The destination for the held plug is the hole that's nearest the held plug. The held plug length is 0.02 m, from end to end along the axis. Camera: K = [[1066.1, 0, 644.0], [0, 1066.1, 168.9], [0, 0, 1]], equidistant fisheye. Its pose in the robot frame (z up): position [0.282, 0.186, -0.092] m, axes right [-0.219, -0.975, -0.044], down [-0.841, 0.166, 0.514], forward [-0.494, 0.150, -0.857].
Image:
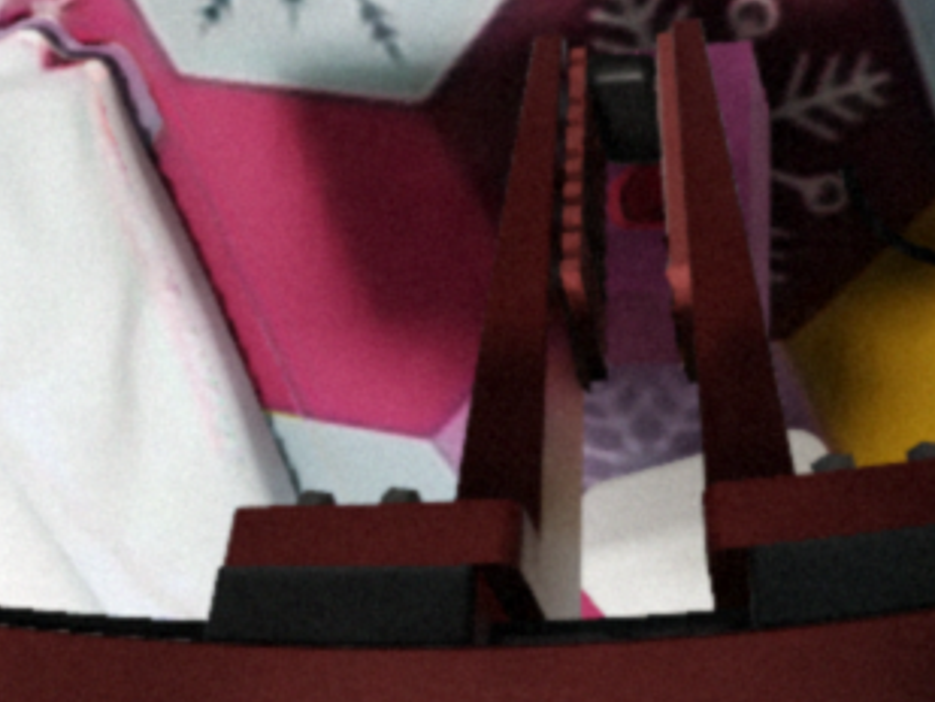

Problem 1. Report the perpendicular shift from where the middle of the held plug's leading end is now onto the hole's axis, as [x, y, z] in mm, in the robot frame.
[0.1, -2.0, -0.2]
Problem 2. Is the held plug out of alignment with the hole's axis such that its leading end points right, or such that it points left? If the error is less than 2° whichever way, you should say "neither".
left
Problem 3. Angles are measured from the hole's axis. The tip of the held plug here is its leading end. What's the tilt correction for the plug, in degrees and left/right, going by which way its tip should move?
7° right
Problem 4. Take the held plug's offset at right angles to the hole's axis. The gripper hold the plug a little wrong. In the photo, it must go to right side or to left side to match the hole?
Right side
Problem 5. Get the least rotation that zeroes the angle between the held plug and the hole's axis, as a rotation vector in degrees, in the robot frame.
[-3, -4, 6]
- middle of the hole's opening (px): [665, 192]
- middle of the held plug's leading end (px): [637, 154]
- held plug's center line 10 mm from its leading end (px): [628, 108]
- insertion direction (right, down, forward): [0.22, 0.56, 0.80]
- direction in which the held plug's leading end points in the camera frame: [0.12, 0.63, 0.77]
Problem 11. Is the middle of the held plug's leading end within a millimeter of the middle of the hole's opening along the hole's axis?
no
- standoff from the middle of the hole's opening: 11 mm
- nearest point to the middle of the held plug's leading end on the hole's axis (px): [650, 151]
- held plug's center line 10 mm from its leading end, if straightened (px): [621, 113]
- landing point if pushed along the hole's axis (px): [653, 195]
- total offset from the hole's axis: 2 mm
